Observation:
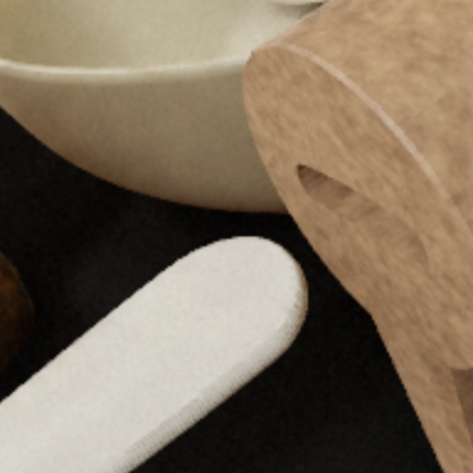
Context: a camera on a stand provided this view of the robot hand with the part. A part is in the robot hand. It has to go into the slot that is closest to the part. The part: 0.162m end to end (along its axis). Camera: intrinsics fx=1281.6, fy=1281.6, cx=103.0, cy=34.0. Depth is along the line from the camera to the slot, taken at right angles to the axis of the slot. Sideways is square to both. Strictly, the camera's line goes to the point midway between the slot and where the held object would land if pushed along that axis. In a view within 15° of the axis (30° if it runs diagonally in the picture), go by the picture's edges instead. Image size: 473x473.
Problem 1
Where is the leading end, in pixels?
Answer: [286, 251]
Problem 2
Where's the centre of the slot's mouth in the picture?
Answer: [356, 208]
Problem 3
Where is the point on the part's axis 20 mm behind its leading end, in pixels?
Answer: [154, 361]
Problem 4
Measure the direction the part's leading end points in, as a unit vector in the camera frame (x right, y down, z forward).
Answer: [0.78, -0.58, 0.24]
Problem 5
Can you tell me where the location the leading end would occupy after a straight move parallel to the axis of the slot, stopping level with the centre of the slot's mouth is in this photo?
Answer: [329, 221]
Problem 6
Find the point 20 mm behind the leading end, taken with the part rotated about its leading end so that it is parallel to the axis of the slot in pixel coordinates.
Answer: [146, 347]
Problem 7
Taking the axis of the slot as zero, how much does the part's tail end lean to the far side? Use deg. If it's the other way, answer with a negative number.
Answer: +3
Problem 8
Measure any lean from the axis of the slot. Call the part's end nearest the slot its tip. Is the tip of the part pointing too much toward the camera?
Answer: Yes
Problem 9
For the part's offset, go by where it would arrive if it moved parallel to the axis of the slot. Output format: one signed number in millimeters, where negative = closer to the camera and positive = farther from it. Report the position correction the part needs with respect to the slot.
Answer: -10
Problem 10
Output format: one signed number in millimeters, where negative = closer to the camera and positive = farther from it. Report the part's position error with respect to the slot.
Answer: 10
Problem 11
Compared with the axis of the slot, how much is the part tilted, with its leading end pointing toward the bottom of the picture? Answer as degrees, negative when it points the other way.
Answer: -5
